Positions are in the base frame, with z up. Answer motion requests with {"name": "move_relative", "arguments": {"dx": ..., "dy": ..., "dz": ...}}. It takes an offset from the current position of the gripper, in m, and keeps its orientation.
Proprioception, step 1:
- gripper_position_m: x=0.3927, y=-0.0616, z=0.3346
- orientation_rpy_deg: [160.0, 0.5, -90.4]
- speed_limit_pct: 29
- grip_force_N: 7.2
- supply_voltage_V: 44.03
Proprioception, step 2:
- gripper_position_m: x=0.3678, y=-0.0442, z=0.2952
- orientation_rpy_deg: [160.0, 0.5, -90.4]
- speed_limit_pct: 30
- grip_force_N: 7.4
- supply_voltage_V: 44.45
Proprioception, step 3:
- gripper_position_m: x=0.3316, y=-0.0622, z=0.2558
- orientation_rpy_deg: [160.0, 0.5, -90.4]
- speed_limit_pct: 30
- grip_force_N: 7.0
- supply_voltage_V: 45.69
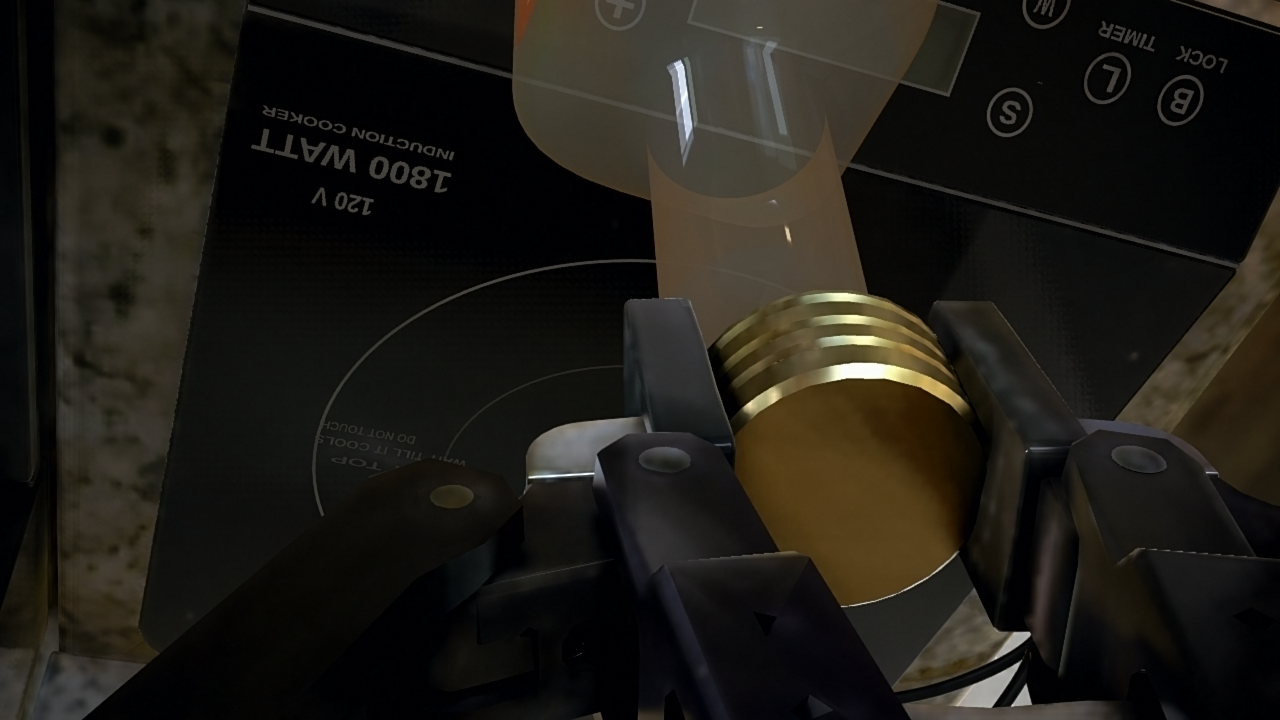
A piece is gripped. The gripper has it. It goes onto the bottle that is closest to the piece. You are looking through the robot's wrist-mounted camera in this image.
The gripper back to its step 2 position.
{"name": "move_relative", "arguments": {"dx": 0.0362, "dy": 0.0180, "dz": 0.0394}}
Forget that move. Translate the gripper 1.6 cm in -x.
{"name": "move_relative", "arguments": {"dx": -0.0160, "dy": 0.0000, "dz": 0.0000}}
